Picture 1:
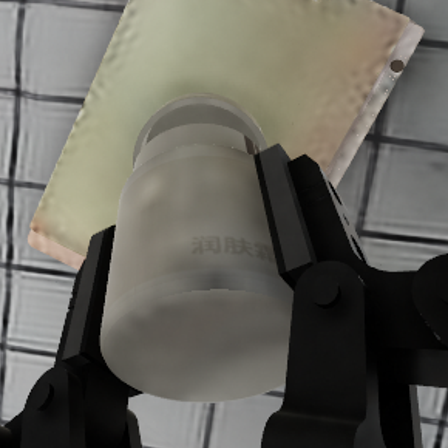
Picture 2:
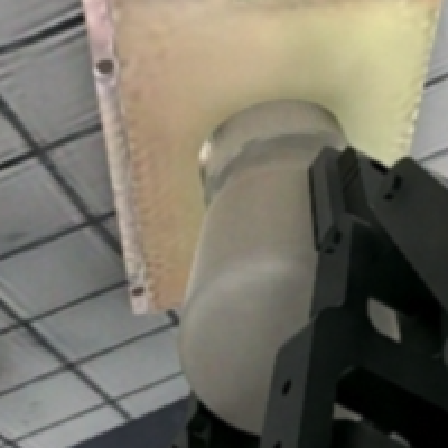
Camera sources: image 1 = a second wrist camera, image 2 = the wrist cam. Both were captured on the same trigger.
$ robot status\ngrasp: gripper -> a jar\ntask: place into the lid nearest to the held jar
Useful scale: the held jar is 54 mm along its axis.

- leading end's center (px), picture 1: [199, 176]
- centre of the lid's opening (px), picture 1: [200, 165]
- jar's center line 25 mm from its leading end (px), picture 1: [203, 242]
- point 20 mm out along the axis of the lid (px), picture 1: [196, 185]
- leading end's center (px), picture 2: [290, 214]
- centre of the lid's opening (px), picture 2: [282, 185]
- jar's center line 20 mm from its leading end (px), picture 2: [289, 257]
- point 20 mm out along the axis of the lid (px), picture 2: [300, 240]
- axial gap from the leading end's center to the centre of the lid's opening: 11 mm
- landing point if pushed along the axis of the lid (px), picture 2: [280, 185]
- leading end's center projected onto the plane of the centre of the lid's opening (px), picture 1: [201, 165]
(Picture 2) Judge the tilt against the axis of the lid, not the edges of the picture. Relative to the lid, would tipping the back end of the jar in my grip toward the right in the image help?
Yes
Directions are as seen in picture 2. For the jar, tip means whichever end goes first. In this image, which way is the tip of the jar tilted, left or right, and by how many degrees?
Right, 10.6 degrees
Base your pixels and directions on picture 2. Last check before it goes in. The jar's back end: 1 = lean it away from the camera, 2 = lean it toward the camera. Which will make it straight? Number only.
1
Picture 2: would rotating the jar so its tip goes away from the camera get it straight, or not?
no
